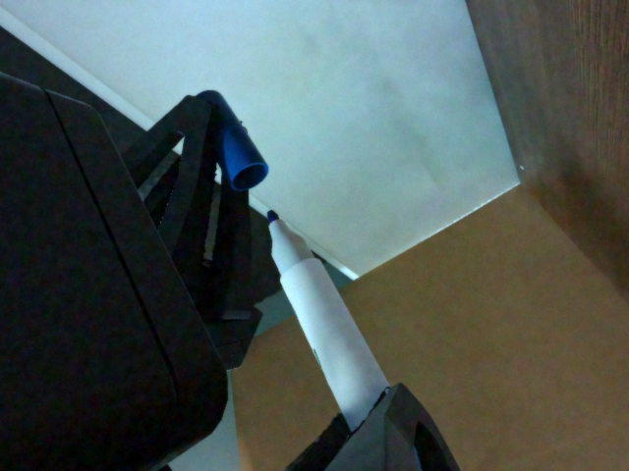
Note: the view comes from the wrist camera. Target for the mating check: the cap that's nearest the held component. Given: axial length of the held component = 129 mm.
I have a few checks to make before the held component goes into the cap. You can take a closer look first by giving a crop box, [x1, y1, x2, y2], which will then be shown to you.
[180, 110, 340, 270]
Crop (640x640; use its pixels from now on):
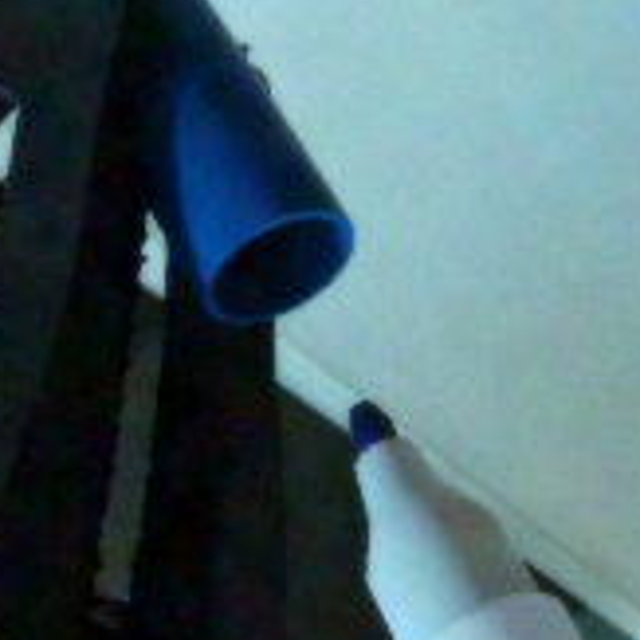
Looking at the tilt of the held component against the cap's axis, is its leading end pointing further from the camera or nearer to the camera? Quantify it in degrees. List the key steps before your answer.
Leading end at (358, 404)
20 mm back along its center line: (446, 575)
If it were straight, that would be at (463, 579)
The difference has a component of 9.8 px nearer to the camera
At about 3.73 px/mm, that's 9.8 / 3.73 = 2.6 mm
Its back end leans asin(2.6 / 20) = 7° that way, so its leading end points further from the camera
Final answer: 7° further
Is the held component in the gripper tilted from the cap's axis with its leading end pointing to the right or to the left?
Right
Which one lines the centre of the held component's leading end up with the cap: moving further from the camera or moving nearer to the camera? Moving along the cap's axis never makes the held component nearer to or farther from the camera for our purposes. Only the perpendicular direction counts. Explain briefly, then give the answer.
Leading end at (358, 404), cap at (280, 268)
Gap along the axis ≈ 11.5 mm
Pushed straight in, it lands at (301, 309)
Its miss has a component of 46.0 px further from the camera
Scale that way ≈ 5.53 px/mm
Offset = 46.0 / 5.53 = 8.3 mm
Final answer: Nearer
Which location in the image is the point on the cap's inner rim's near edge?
(259, 233)
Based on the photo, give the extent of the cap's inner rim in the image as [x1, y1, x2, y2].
[211, 217, 347, 318]
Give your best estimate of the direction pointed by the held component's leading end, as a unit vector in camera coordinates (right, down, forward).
[-0.43, -0.77, 0.46]
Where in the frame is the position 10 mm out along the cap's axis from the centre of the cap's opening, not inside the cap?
(331, 353)
